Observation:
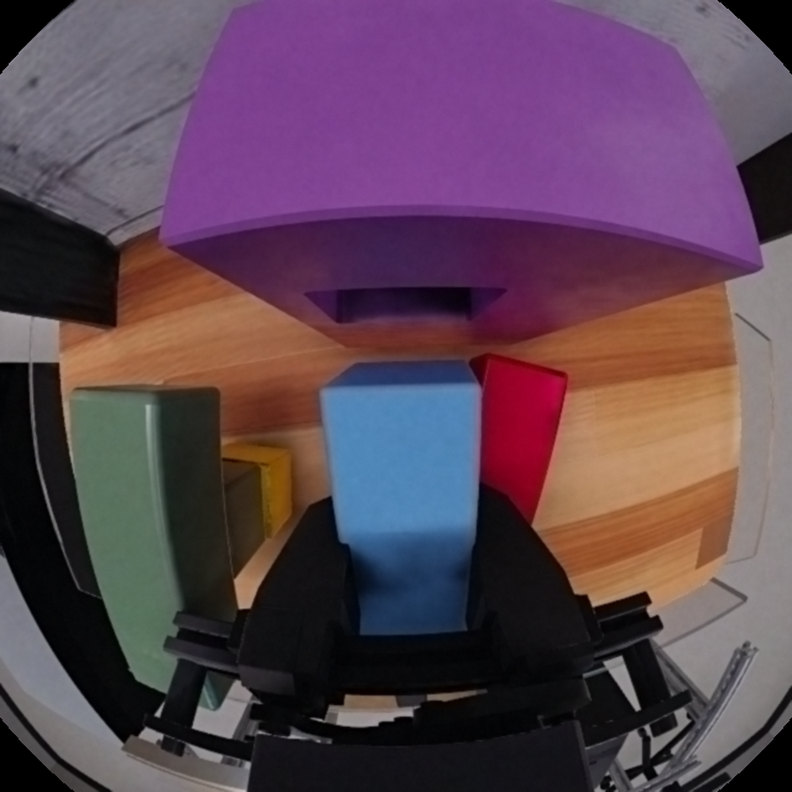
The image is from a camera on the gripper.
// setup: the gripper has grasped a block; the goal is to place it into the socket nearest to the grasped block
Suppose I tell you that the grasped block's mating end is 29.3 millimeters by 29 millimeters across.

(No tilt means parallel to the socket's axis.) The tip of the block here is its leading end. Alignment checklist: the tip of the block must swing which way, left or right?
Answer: right
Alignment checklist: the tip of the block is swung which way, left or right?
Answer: left
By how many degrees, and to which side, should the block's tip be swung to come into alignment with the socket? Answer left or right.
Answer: 2 degrees, right
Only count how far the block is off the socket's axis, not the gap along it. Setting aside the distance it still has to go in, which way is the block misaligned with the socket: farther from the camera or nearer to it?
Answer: Farther
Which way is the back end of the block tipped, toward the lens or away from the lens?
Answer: Away from the lens
